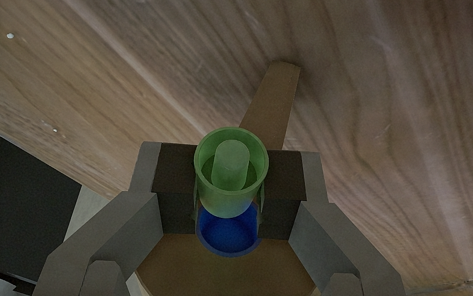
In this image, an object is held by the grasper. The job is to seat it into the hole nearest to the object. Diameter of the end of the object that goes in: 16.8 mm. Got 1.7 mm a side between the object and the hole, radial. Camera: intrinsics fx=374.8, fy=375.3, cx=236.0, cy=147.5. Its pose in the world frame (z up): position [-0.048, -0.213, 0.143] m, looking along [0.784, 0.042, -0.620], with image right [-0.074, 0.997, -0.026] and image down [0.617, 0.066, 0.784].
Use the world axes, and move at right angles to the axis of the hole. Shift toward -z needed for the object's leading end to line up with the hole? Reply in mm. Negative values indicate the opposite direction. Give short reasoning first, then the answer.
Move to the right ≈ 2.8 mm, along [0.02, 0.99, 0.10]
Move further from the camera ≈ -0.1 mm, along [0.00, 0.10, -0.99]
z: 2.8 × 0.1 + -0.1 × -0.99 = 0.4 mm
So: -0.4
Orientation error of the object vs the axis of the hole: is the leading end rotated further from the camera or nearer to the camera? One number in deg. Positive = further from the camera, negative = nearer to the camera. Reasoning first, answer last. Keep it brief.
Leading end at (226, 191)
20 mm back along its center line: (230, 165)
If it were straight, that would be at (232, 149)
The difference has a component of 15.3 px nearer to the camera
At about 3.29 px/mm, that's 15.3 / 3.29 = 4.7 mm
Its back end leans asin(4.7 / 20) = 14° that way, so its leading end points further from the camera
So: 14
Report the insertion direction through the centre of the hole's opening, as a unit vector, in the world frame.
[1.00, -0.02, 0.00]
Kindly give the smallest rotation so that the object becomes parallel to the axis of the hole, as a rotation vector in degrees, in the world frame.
[0, -14, 0]
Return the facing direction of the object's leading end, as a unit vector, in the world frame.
[0.97, -0.01, -0.23]
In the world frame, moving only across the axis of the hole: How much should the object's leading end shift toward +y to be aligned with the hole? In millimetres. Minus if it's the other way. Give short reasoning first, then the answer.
Move to the right ≈ 2.8 mm, along [0.02, 0.99, 0.10]
Move further from the camera ≈ -0.1 mm, along [0.00, 0.10, -0.99]
y: 2.8 × 0.99 + -0.1 × 0.1 = 2.8 mm
So: 2.8
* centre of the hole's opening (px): (230, 223)
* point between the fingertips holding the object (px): (230, 158)
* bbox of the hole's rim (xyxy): [199, 196, 260, 252]
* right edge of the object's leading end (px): (253, 196)
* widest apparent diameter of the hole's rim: 62 px
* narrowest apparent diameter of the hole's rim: 56 px
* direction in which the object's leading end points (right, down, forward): [-0.08, 0.42, 0.91]
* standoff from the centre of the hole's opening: 18.8 mm
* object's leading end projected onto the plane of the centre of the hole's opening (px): (221, 221)
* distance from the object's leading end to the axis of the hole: 2.8 mm
